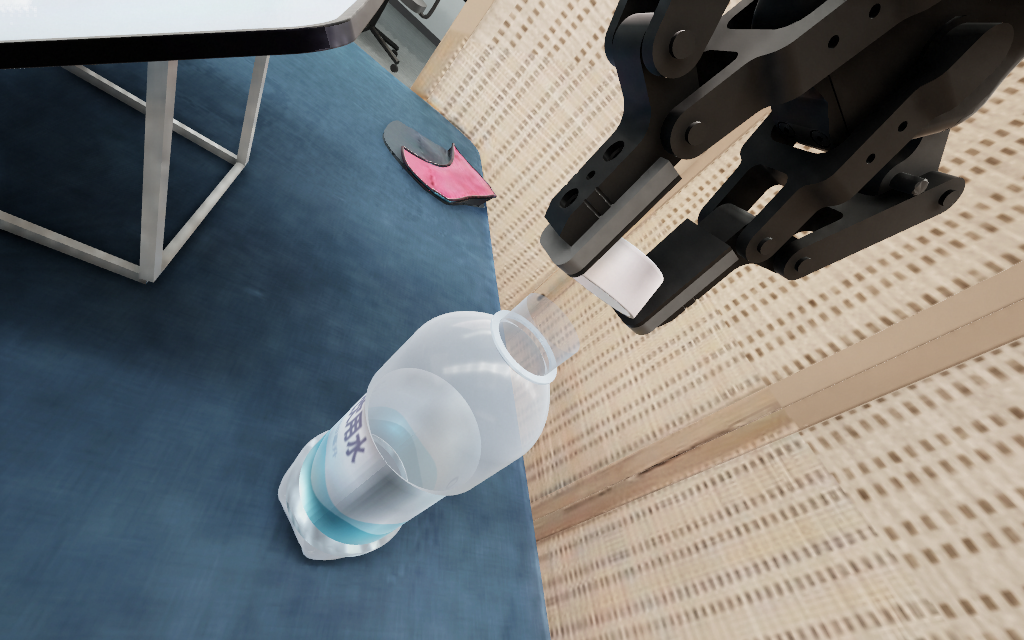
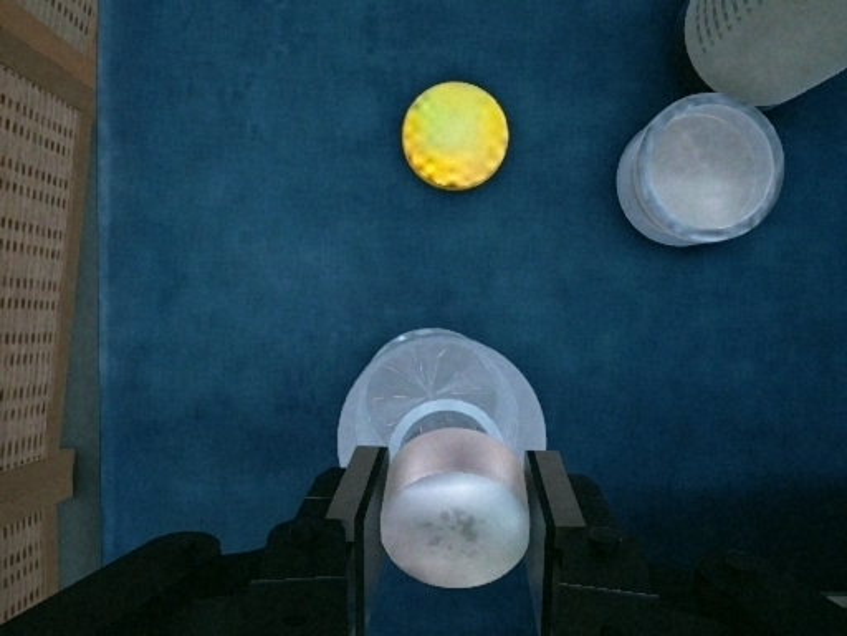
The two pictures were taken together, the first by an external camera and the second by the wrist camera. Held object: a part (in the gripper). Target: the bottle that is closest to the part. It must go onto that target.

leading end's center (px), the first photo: (594, 289)
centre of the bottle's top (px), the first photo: (526, 345)
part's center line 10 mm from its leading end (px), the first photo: (614, 264)
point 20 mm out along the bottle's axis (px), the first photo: (567, 311)
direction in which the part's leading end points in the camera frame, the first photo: [-0.60, 0.79, 0.09]
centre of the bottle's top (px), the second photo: (446, 458)
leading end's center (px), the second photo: (455, 485)
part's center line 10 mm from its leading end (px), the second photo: (455, 517)
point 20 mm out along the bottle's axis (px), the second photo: (451, 476)
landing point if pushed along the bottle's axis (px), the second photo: (447, 456)
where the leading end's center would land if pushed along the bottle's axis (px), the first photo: (525, 345)
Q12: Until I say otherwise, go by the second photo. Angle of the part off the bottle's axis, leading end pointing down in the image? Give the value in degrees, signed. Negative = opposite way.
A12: -25
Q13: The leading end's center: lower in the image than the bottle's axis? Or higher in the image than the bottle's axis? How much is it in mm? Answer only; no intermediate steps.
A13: 0.6 mm higher
